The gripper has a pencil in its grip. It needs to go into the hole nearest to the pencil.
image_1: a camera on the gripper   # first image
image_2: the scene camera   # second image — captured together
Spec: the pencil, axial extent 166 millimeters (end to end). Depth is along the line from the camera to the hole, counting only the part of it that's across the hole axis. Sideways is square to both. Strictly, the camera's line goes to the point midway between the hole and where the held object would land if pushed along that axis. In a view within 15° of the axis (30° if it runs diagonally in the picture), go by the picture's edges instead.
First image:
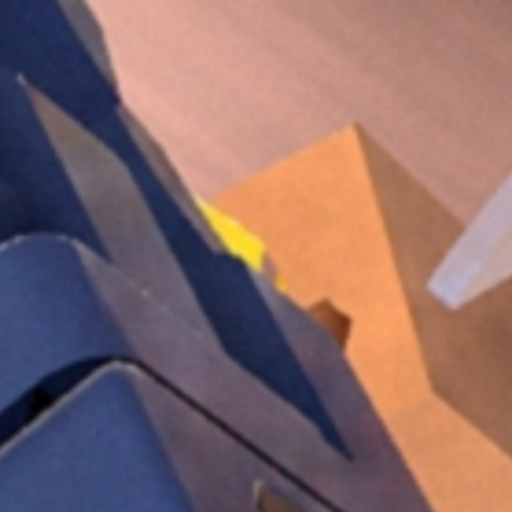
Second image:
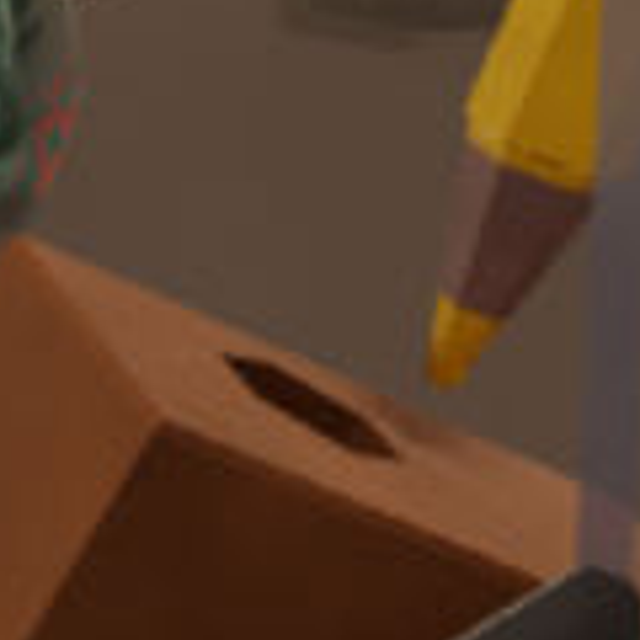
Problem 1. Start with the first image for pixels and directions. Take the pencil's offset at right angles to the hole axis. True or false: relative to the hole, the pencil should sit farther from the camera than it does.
False

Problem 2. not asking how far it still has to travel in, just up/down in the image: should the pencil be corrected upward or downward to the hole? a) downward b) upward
a

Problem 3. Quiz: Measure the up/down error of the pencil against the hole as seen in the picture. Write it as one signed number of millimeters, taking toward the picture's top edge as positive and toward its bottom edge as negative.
+1.8 mm

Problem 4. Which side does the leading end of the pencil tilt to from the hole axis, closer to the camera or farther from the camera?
farther

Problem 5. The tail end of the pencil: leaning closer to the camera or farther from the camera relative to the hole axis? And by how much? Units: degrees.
closer, 9°

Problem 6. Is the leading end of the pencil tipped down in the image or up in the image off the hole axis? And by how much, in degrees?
up, 4°

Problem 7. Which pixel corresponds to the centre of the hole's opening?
(316, 337)

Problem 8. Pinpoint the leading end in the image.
(281, 287)

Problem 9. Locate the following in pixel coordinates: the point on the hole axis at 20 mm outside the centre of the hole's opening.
(226, 264)

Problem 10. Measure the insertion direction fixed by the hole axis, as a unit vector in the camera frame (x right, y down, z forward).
[0.53, 0.40, 0.75]

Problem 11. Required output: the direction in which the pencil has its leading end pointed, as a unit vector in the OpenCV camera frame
[0.48, 0.26, 0.84]

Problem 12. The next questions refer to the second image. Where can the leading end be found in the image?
(439, 382)

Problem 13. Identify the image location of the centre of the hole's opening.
(311, 407)

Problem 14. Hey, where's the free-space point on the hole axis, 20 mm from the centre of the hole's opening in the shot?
(553, 15)

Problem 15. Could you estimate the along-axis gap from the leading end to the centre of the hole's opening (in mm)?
3.1 mm

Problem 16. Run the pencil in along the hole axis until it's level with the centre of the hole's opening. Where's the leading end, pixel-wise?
(402, 440)

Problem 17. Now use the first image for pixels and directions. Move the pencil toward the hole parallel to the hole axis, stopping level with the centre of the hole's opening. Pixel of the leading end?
(295, 298)
